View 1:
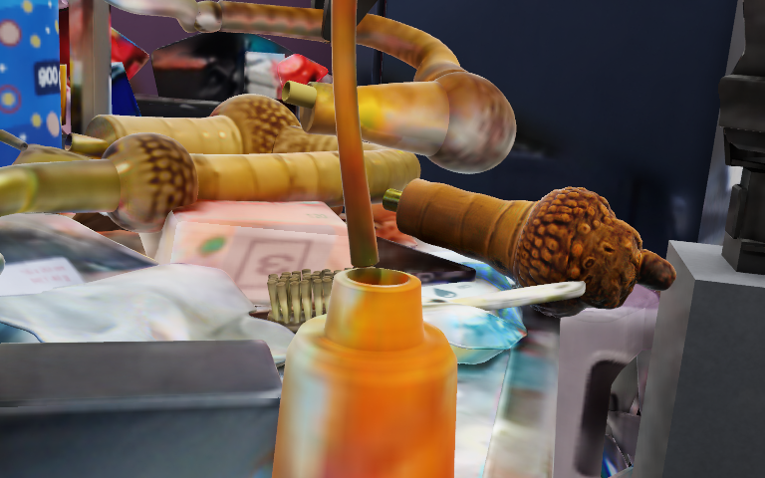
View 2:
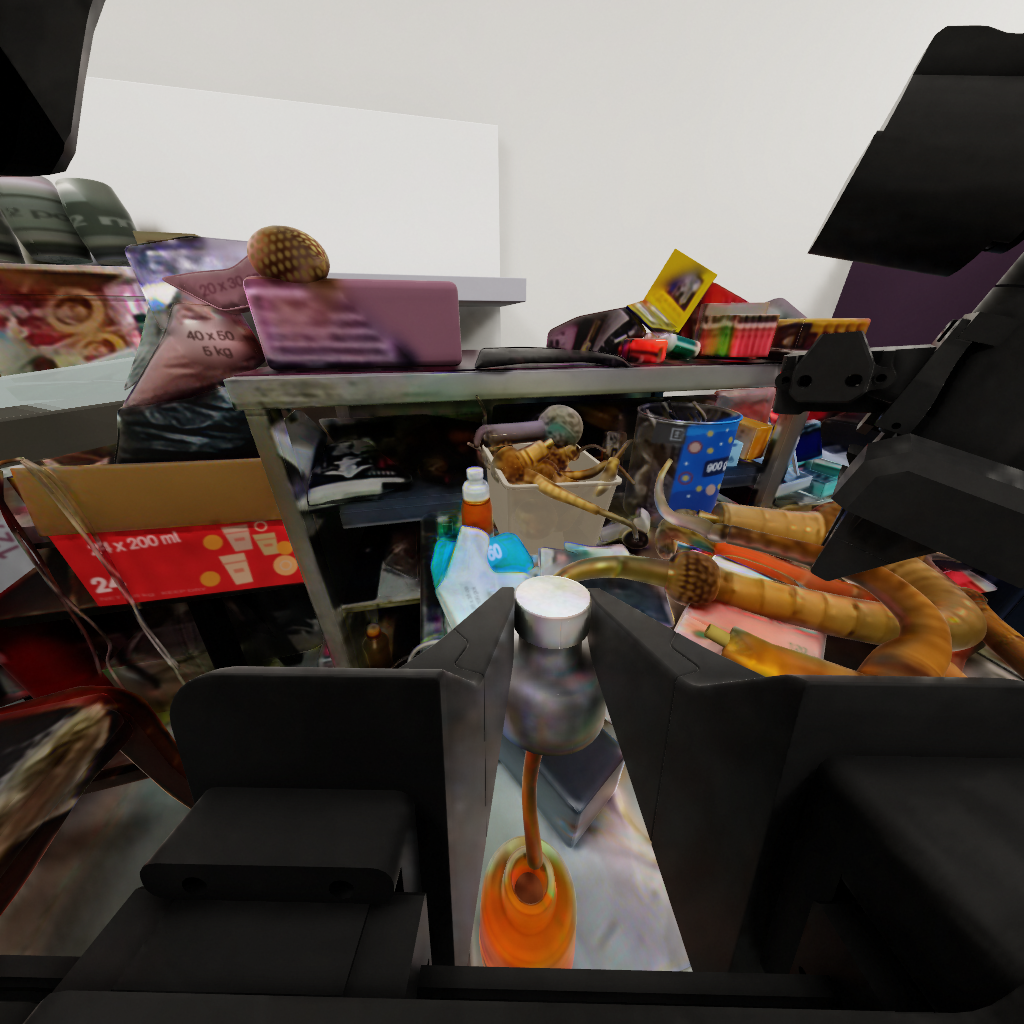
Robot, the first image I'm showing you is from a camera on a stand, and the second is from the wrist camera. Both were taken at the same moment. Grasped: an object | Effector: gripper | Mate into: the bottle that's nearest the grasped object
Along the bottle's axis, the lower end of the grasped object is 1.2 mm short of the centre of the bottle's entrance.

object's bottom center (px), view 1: (365, 265)
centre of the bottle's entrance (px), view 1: (377, 276)
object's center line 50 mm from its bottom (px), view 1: (352, 54)
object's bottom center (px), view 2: (534, 860)
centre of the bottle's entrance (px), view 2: (529, 877)
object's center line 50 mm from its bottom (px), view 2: (538, 778)
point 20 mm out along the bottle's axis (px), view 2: (530, 856)
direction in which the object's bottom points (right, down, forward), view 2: [-0.01, 0.94, 0.34]
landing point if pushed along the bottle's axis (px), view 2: (534, 861)
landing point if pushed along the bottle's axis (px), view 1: (364, 270)
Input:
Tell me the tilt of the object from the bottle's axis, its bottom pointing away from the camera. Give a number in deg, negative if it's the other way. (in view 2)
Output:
-8.1
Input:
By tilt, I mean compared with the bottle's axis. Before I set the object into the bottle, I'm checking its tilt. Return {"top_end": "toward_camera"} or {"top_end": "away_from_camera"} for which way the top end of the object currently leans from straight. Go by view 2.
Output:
{"top_end": "away_from_camera"}
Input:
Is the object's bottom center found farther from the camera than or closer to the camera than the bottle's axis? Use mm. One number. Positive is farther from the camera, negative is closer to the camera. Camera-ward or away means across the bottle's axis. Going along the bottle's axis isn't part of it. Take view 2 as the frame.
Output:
+5.0
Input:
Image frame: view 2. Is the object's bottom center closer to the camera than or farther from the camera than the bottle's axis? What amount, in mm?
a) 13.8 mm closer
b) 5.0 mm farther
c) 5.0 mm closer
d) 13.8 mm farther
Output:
b
